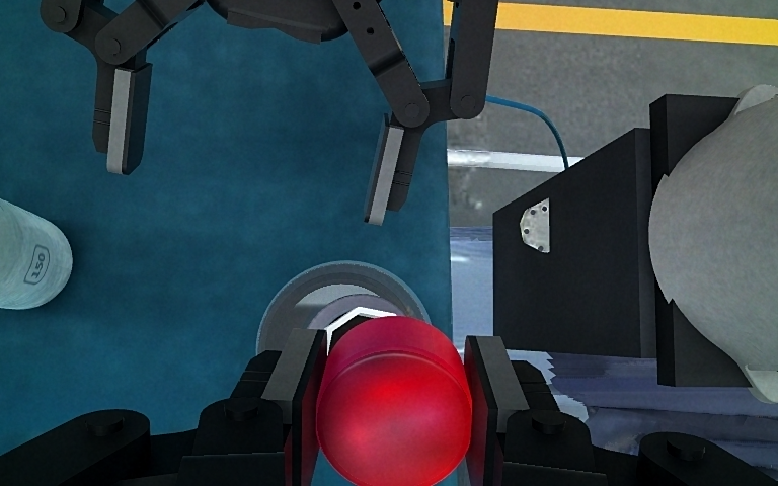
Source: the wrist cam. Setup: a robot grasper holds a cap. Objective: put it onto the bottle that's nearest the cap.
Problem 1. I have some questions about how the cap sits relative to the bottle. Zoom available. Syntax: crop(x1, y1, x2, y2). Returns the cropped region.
crop(220, 236, 470, 486)
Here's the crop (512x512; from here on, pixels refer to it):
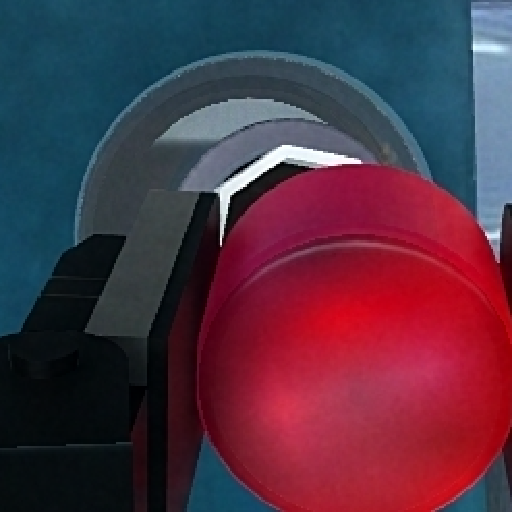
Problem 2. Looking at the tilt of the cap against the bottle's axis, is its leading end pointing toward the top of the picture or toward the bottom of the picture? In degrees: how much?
Up, 19 degrees
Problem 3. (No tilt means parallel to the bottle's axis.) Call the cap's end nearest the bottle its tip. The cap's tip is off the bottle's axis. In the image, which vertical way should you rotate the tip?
Down
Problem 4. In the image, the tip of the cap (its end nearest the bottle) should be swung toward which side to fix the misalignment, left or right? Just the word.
left
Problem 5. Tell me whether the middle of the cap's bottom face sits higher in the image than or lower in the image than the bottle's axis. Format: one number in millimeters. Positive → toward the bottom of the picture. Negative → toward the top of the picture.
+5
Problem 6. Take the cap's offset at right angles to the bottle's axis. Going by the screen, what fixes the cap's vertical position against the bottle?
Bring it higher
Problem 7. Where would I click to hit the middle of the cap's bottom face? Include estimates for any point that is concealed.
(357, 303)
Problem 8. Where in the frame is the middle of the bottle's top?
(304, 244)
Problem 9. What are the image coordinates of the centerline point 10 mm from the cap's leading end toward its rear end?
(357, 344)
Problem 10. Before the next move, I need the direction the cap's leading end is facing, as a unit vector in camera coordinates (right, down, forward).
[0.01, -0.22, 0.98]
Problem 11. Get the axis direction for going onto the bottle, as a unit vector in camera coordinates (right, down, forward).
[-0.13, 0.12, 0.98]
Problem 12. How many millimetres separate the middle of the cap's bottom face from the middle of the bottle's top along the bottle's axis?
Can't tell exactly from nearly end-on: roughly 14 to 35 mm. A side view would help.
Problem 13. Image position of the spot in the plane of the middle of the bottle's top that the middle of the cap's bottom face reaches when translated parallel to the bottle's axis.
(322, 287)
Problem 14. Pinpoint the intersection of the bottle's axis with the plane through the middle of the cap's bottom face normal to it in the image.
(335, 251)
